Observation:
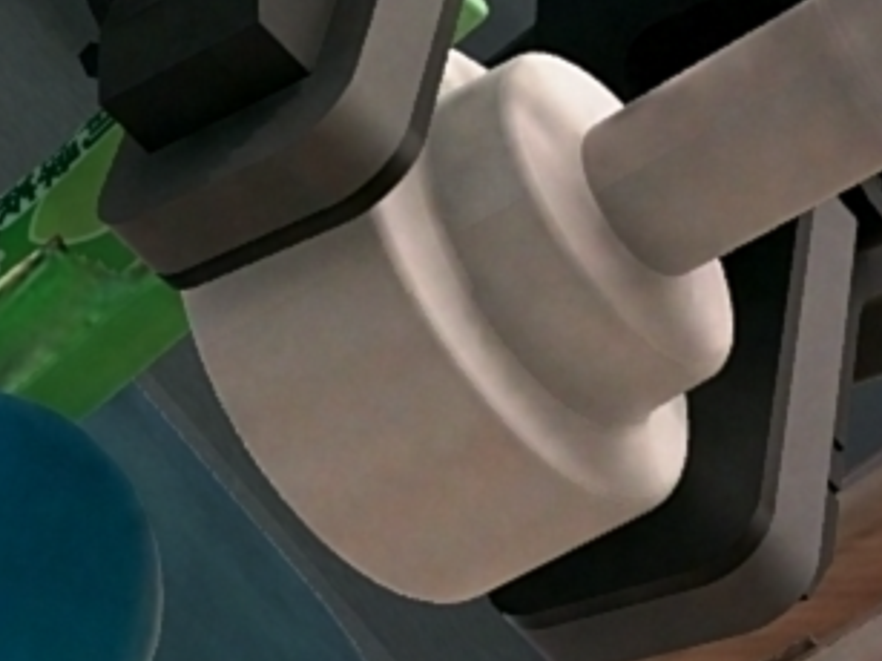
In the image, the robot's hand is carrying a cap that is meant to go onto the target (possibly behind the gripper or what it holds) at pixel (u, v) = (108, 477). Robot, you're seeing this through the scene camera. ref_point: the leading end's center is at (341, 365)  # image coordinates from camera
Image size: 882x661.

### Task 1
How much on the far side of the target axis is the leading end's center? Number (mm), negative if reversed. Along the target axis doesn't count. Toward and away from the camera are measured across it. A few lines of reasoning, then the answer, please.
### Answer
Leading end at (341, 365), target at (108, 477)
Gap along the axis ≈ 18.6 mm
Pushed straight on, it lands at (144, 511)
Its miss has a component of 8.6 px away from the camera
Scale that way ≈ 4.97 px/mm
Offset = 8.6 / 4.97 = 1.7 mm
So: 1.7

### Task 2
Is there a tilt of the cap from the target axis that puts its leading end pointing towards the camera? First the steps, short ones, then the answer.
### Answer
If it were straight, the cap would be seen about 74° from end-on
It's seen about 62° from end-on
Its back end leans 74 - 62 = 12° towards the camera, so its leading end points away from the camera
So: No

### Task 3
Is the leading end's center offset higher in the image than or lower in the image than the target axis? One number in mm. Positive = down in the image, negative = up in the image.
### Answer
3.5

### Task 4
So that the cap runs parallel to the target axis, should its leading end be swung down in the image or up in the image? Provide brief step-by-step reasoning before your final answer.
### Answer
Leading end at (341, 365)
30 mm back along its center line: (703, 162)
If it were straight, that would be at (690, 107)
The difference has a component of 50.3 px down in the image
At about 15.64 px/mm, that's 50.3 / 15.64 = 3.2 mm
Its back end leans asin(3.2 / 30) = 6° that way, so its leading end points up in the image
So: Down

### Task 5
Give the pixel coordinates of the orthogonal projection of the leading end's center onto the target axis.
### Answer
(305, 329)
